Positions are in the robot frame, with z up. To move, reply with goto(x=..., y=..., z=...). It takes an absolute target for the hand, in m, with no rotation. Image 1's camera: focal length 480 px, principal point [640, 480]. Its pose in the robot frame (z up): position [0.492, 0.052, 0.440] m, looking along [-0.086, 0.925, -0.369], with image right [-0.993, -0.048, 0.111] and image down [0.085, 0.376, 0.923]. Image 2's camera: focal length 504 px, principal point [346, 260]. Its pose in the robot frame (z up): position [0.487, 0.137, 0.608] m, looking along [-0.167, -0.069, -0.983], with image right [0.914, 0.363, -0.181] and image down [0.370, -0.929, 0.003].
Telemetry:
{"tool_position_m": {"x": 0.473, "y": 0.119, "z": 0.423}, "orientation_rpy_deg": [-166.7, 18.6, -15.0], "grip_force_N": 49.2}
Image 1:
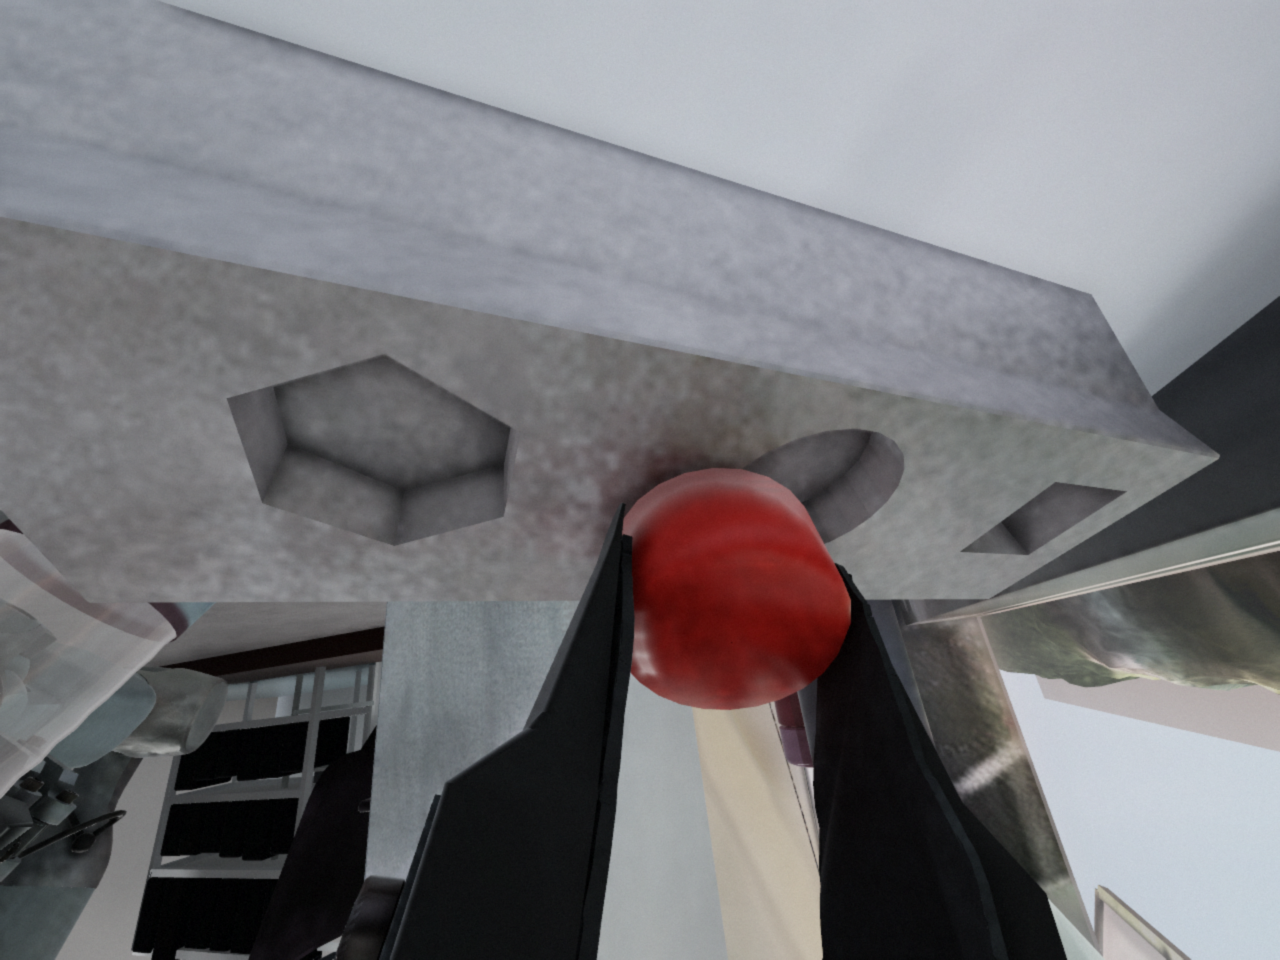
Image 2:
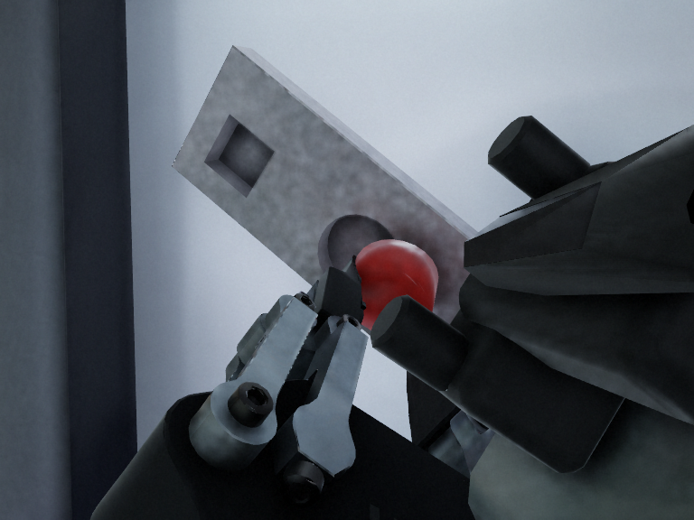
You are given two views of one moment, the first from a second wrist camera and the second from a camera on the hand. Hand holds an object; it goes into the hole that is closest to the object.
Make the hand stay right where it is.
goto(x=0.473, y=0.119, z=0.423)
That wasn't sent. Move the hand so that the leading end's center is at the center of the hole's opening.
goto(x=0.456, y=0.119, z=0.416)
